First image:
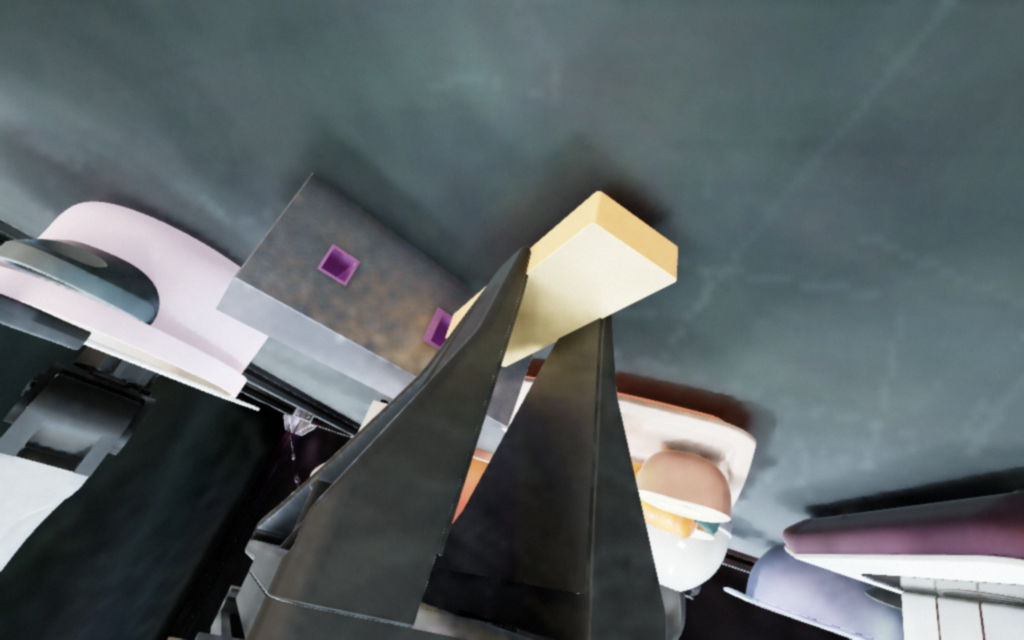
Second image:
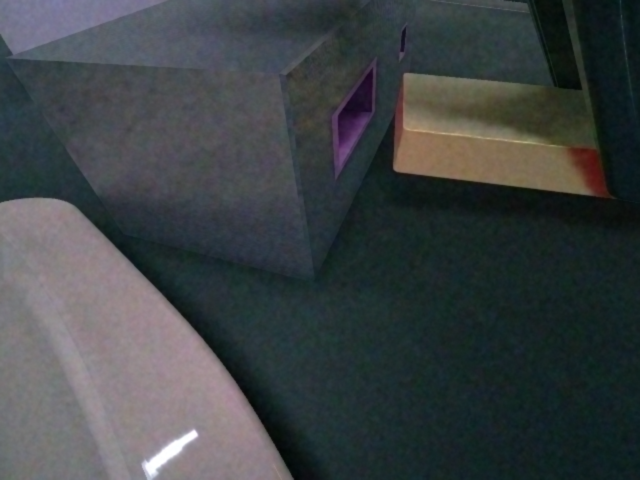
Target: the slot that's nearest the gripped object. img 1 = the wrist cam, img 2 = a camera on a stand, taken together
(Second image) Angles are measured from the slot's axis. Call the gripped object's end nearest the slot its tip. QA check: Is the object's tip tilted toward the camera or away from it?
The tip is tilted 12.9° toward the camera.
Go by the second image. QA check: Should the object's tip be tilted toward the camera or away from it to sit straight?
The tip should be tilted 12.9° away from the camera.
